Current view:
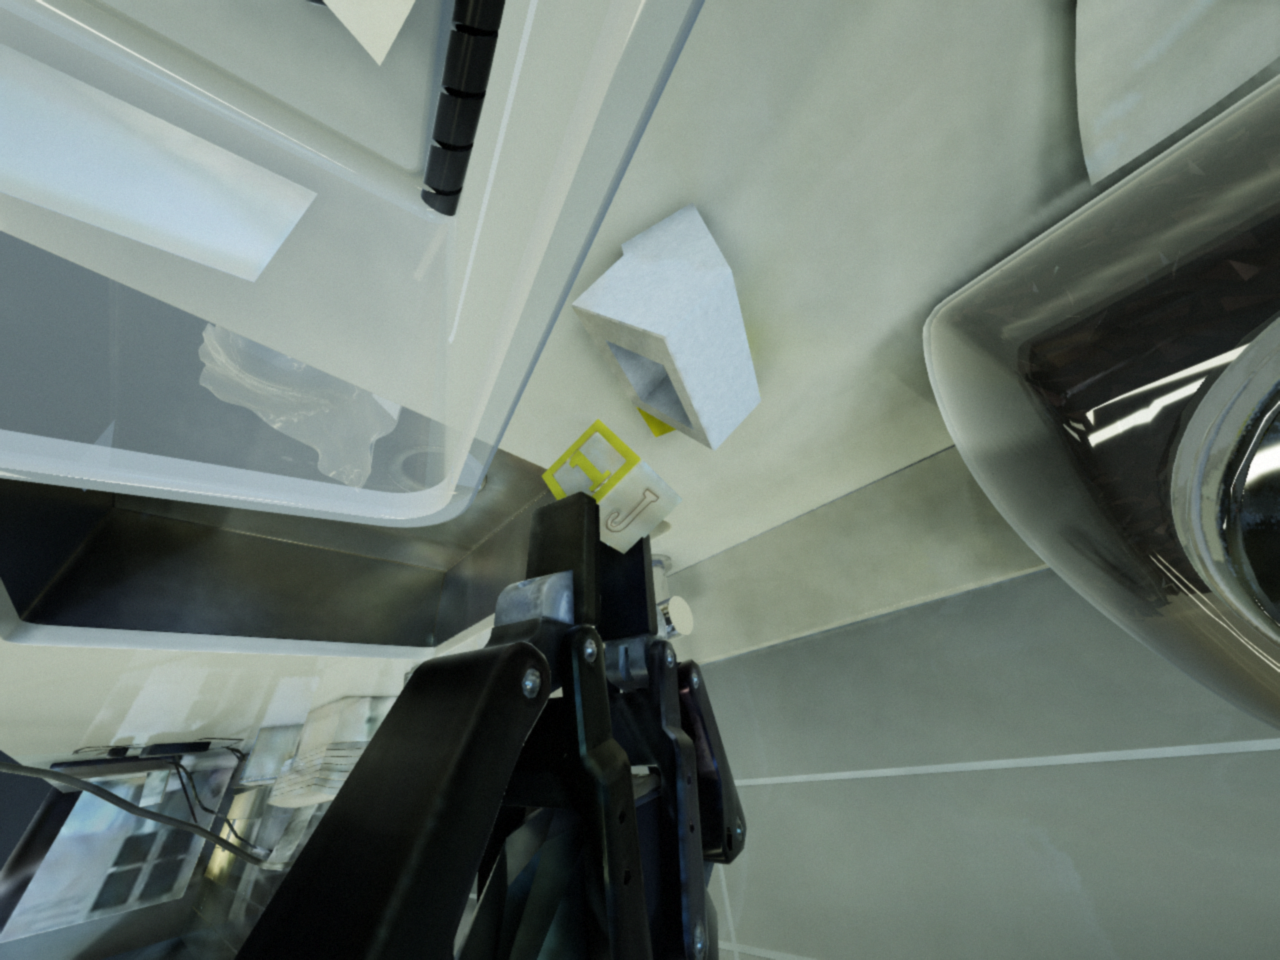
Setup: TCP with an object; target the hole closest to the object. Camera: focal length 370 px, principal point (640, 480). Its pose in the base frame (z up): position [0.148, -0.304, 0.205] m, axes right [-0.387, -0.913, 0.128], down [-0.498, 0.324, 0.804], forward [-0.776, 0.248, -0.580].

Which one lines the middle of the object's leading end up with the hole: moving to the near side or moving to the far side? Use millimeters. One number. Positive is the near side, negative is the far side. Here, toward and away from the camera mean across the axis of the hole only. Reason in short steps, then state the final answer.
Leading end at (641, 459), hole at (650, 385)
Gap along the axis ≈ 25.5 mm
Pushed straight in, it lands at (688, 409)
Its miss has a component of 10.6 px to the near side
Scale that way ≈ 0.88 px/mm
Offset = 10.6 / 0.88 = 12.0 mm
Final answer: -12.0

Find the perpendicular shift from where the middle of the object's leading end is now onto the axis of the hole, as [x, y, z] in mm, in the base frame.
[3.0, 11.4, -16.8]

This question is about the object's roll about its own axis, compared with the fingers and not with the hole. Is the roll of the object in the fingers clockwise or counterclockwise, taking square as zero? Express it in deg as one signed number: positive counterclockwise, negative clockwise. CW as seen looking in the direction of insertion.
+3

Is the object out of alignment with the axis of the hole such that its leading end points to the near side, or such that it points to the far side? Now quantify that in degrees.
9 degrees to the near side

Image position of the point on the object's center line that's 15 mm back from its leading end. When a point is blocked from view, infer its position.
(612, 489)

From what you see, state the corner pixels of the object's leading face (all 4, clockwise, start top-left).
(598, 418), (640, 457), (683, 500), (641, 460)

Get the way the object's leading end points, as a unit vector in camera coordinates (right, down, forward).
[0.69, -0.72, -0.03]

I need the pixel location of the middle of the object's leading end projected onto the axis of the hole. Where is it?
(605, 431)
